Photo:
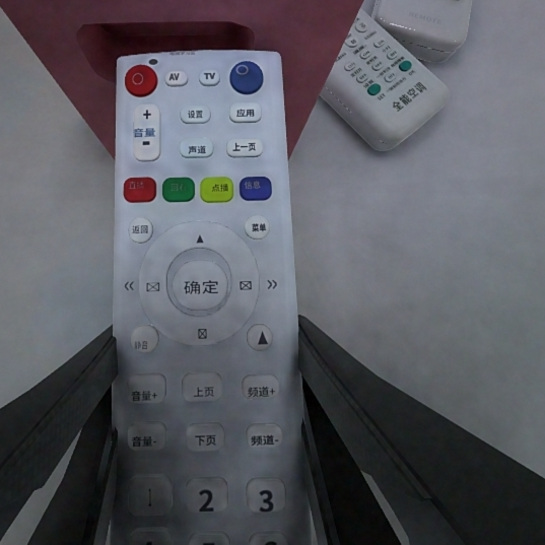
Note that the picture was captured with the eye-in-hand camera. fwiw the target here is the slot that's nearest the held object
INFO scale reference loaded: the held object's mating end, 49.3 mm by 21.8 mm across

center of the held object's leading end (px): (200, 63)
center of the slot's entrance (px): (169, 55)
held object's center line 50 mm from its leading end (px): (204, 219)
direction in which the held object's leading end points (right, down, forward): [-0.03, -0.99, 0.14]
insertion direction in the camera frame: [-0.04, -0.97, 0.25]
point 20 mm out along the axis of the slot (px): (169, 111)
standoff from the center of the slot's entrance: 3.1 mm
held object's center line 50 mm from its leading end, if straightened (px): (203, 215)
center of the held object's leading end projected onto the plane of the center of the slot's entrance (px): (199, 55)

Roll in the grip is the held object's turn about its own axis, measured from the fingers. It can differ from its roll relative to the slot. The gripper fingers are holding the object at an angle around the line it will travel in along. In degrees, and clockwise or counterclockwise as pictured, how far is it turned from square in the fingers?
2 degrees, counterclockwise

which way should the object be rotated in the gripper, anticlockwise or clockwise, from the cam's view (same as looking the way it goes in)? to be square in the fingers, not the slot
clockwise

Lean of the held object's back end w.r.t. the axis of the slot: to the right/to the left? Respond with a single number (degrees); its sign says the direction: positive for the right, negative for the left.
+1

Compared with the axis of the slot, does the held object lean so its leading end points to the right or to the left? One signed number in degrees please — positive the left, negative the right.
+1

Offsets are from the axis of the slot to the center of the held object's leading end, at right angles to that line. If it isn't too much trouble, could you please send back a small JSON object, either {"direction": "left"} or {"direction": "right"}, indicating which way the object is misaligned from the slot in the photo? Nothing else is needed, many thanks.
{"direction": "right"}

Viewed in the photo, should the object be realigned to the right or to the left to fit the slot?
Left

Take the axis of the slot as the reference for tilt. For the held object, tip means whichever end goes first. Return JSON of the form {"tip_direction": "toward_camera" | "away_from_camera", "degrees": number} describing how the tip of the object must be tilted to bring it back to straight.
{"tip_direction": "away_from_camera", "degrees": 6}
